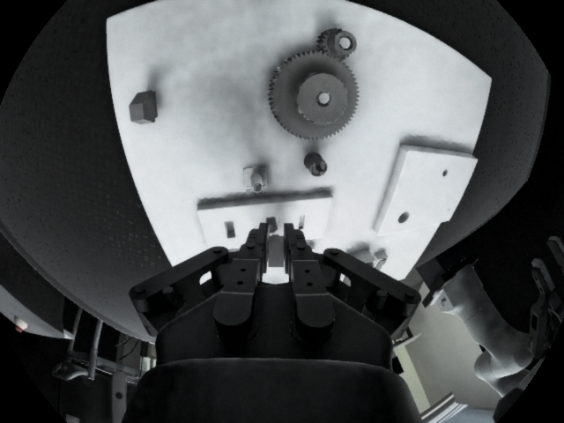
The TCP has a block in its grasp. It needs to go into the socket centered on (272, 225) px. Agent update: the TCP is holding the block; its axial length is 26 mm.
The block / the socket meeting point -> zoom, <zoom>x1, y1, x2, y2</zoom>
<zoom>230, 190, 330, 290</zoom>
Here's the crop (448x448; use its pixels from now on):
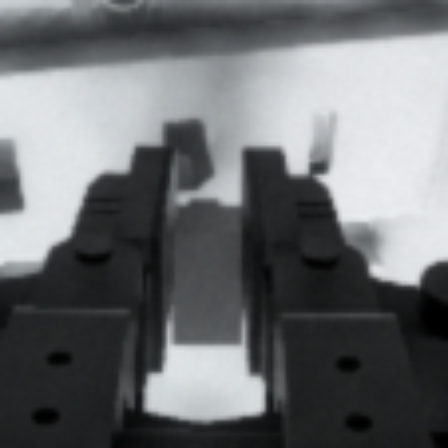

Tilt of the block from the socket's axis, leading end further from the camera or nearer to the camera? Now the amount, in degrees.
28° further

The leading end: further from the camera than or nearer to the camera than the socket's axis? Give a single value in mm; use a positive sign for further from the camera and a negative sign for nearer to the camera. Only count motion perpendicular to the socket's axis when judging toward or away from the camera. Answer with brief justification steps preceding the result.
Leading end at (208, 239), socket at (190, 157)
Gap along the axis ≈ 11.0 mm
Pushed straight in, it lands at (199, 200)
Its miss has a component of 44.7 px further from the camera
Scale that way ≈ 3.58 px/mm
Offset = 44.7 / 3.58 = 12.5 mm
So: +12.5
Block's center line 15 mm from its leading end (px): (207, 267)
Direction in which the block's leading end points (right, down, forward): [-0.01, -0.19, 0.98]
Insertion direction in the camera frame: [-0.19, -0.61, 0.77]
